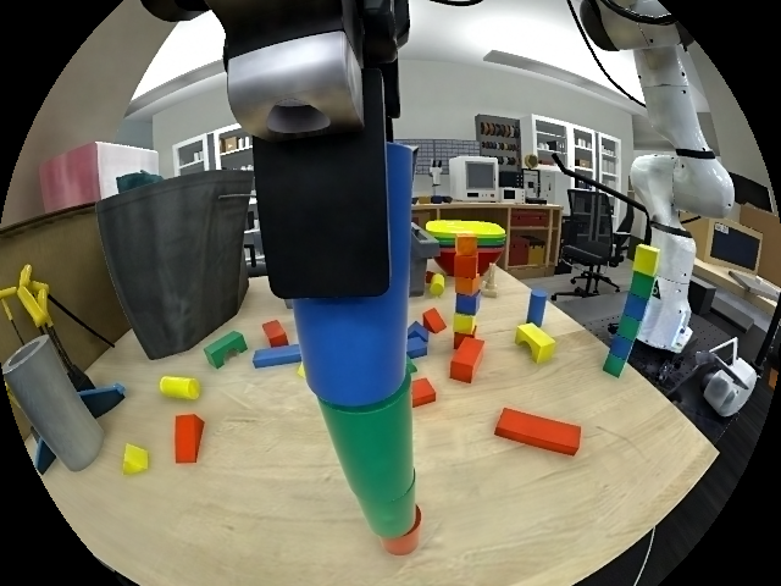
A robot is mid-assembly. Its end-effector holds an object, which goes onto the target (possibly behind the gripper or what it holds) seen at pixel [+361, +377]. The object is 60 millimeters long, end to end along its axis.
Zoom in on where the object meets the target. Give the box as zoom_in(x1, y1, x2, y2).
zoom_in(280, 260, 470, 450)
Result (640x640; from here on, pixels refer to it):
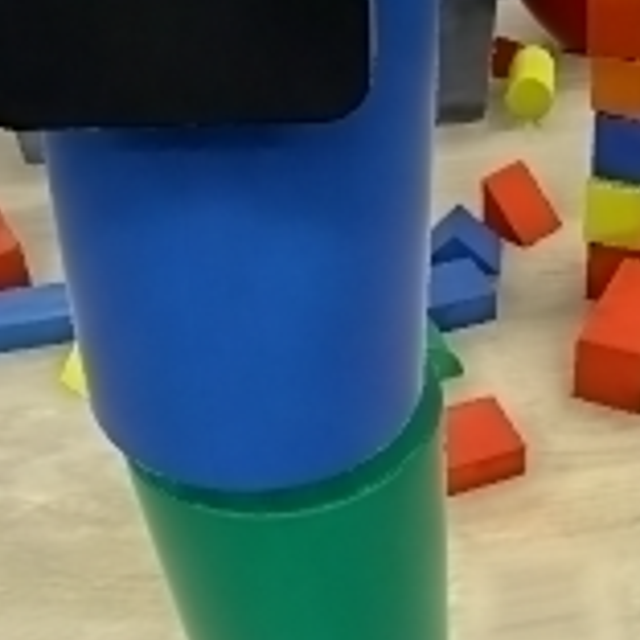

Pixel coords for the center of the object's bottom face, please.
(254, 374)

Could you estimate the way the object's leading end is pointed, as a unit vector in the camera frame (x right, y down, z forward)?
[-0.01, 0.92, 0.39]

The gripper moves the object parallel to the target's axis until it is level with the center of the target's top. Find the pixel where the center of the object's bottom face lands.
(258, 395)

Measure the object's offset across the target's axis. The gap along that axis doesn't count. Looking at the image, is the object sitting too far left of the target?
Yes

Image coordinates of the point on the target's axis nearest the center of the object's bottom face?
(273, 372)

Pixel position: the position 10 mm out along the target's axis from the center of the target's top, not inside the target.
(263, 302)

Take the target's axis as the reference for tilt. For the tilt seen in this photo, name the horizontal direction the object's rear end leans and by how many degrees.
Right, 4°

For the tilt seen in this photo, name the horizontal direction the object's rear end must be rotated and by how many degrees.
Left, 4°

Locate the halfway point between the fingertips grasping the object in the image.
(238, 14)

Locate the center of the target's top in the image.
(277, 393)
